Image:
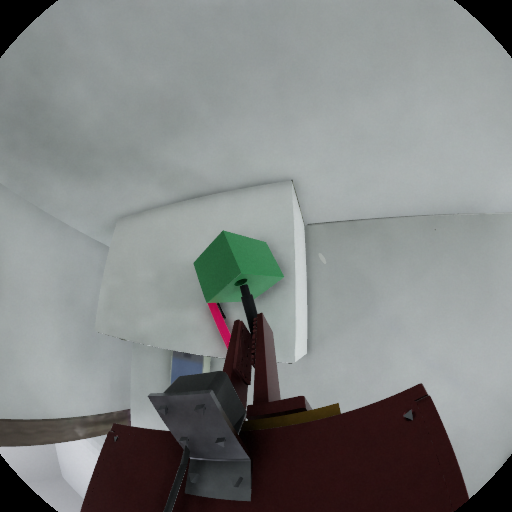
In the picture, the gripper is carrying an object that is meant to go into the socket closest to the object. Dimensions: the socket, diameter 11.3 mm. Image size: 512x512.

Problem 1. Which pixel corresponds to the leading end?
(243, 286)
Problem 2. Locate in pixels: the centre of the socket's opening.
(240, 282)
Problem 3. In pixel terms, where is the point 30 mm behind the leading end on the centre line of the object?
(253, 321)
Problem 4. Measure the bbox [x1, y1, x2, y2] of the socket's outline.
[234, 278, 247, 286]
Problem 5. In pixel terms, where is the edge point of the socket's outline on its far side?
(241, 284)
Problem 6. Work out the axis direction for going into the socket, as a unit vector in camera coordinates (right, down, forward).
[-0.39, -0.80, 0.45]
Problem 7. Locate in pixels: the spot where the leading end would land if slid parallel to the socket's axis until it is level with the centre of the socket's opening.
(242, 282)
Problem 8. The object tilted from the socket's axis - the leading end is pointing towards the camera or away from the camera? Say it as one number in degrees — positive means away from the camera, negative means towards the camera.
-2.7
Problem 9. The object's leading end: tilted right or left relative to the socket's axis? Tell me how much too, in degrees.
right, 7.7°
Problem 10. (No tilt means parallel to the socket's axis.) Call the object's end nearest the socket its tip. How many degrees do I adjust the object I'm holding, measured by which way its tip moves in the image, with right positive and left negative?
-7.7°
